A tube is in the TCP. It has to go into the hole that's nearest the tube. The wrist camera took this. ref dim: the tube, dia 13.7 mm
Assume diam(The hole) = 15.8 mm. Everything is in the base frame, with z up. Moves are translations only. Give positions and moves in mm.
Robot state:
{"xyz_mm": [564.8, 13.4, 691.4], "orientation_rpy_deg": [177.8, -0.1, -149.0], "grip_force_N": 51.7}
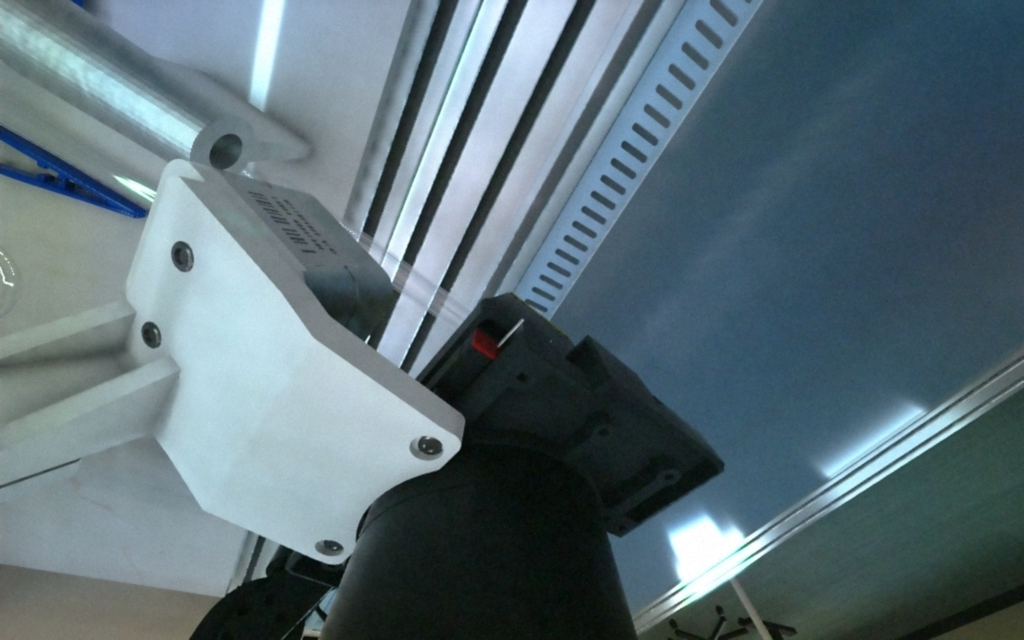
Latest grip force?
51.7 N
